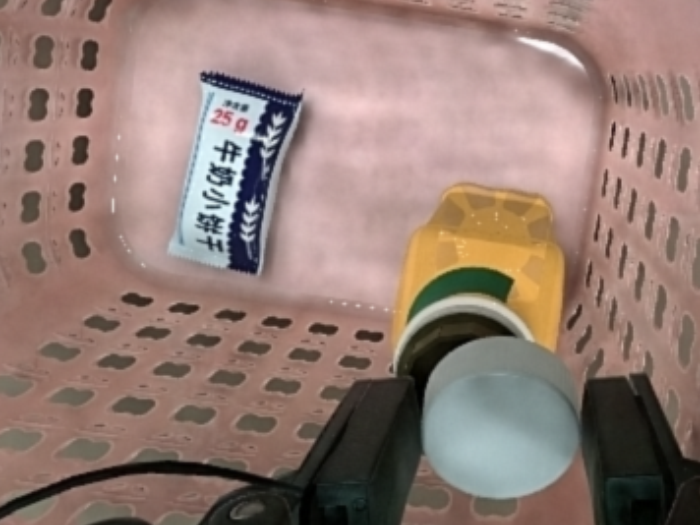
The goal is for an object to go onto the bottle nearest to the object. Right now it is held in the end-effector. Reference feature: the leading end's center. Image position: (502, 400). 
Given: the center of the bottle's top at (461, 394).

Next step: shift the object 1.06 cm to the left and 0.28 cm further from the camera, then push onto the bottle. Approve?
Not yet. Swing the object's back end 3° to the left and 13° nearer to the camera, pivoting on its leading end. Then make that move, and push it straight on.
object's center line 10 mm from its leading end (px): (500, 430)
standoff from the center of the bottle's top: 0.58 cm
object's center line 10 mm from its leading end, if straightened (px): (500, 422)
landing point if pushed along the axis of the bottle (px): (502, 389)
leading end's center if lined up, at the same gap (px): (459, 405)
